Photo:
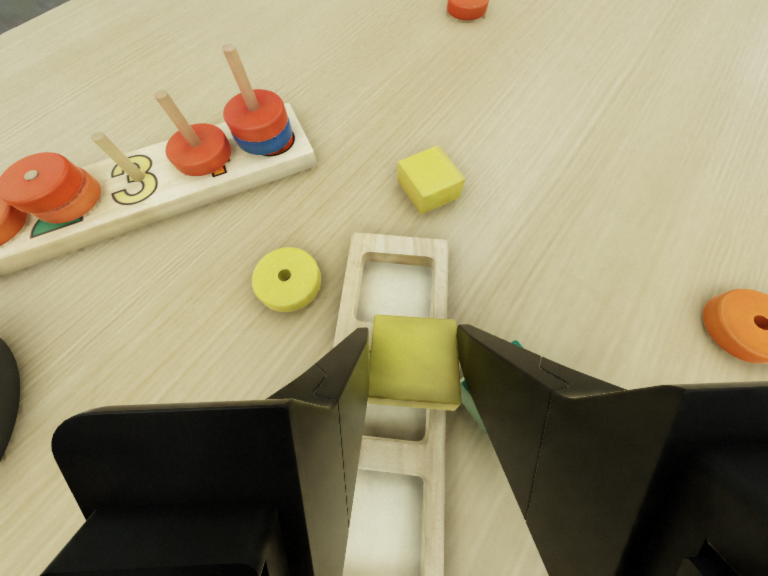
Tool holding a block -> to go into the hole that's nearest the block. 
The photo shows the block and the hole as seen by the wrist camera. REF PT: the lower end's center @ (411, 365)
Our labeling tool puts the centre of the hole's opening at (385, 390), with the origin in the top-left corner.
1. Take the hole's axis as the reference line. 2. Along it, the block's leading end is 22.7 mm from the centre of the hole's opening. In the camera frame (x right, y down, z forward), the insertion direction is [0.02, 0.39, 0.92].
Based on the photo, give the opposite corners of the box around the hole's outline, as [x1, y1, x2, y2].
[334, 342, 432, 445]
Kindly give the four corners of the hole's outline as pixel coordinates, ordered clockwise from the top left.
(348, 342), (432, 351), (428, 445), (334, 434)
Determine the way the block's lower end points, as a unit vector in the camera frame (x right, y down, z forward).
[-0.01, 0.56, 0.83]
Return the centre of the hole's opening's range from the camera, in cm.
14.0 cm
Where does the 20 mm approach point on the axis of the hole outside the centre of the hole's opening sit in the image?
(385, 387)
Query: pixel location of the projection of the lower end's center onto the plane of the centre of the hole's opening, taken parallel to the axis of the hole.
(408, 372)
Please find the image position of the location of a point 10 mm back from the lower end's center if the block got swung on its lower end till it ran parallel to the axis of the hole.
(413, 360)
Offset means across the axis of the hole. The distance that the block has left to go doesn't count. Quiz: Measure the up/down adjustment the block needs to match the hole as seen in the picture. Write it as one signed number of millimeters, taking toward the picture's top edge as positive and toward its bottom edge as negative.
-7.9 mm
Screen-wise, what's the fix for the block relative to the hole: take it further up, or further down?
Take it further down on the screen.
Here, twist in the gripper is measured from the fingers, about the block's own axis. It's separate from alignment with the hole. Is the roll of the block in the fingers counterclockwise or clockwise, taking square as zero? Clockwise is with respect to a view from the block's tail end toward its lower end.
Clockwise
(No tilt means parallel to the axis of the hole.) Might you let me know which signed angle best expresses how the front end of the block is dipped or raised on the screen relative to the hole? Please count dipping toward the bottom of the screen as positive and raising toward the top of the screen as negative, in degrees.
+11°
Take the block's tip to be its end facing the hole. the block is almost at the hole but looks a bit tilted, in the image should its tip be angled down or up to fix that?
its tip should be angled up.
